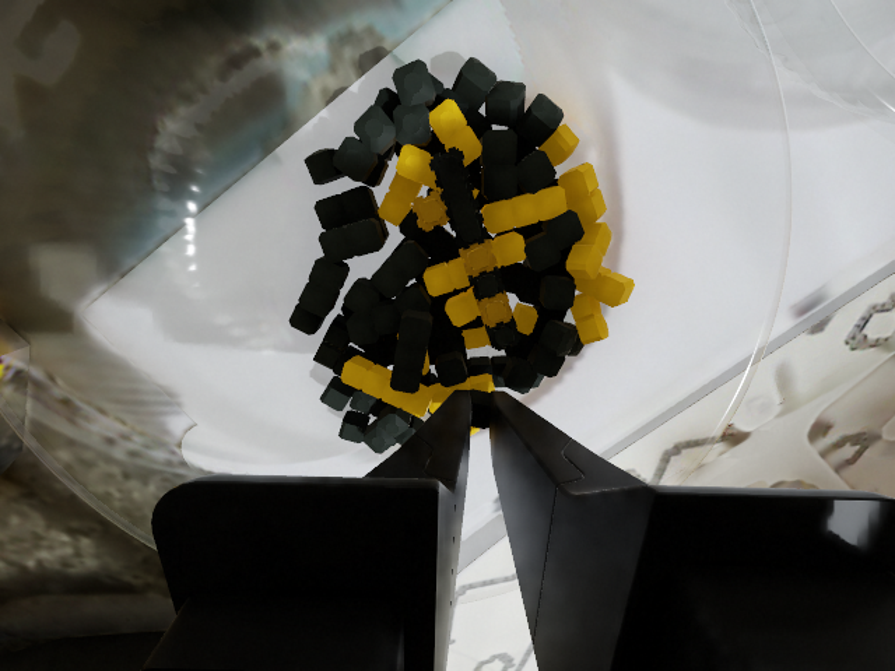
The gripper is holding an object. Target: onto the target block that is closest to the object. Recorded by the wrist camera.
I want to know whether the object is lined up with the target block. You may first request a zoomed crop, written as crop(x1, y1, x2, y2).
crop(350, 300, 520, 470)
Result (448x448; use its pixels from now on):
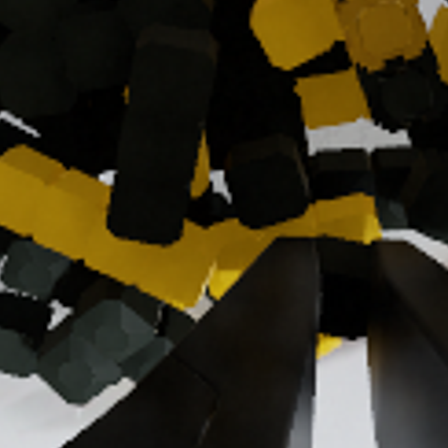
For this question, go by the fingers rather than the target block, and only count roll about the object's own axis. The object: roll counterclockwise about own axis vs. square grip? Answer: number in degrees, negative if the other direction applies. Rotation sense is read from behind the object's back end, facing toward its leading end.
-13
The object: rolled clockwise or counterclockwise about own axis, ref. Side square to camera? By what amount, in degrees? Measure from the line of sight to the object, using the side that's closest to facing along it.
Clockwise, 21°
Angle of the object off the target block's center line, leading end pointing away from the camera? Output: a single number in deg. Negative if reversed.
-8
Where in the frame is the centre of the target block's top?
[294, 261]
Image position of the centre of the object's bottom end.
[336, 268]
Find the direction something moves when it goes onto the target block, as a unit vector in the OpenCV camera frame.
[0.00, -0.35, 0.94]
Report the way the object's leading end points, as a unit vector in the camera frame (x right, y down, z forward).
[0.01, -0.48, 0.88]
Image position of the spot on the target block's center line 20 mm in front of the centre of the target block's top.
[301, 365]
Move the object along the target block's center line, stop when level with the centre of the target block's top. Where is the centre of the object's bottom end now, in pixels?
[334, 254]
